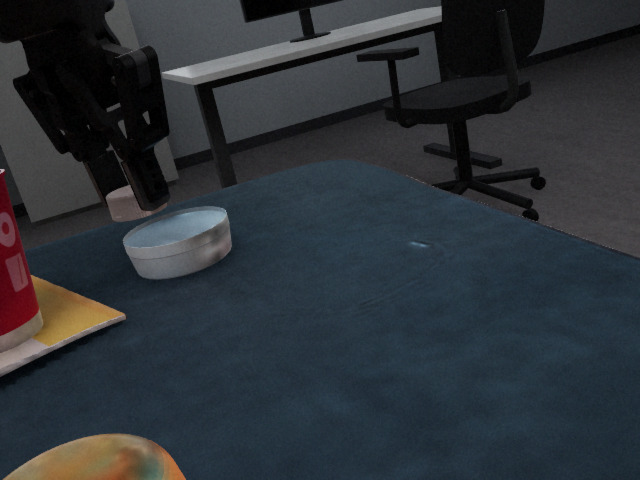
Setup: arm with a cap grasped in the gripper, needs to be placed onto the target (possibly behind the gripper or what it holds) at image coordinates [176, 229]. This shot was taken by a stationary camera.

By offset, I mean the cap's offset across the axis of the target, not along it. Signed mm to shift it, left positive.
-20.6 mm
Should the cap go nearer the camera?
No
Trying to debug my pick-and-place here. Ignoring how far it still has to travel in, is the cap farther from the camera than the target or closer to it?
Closer
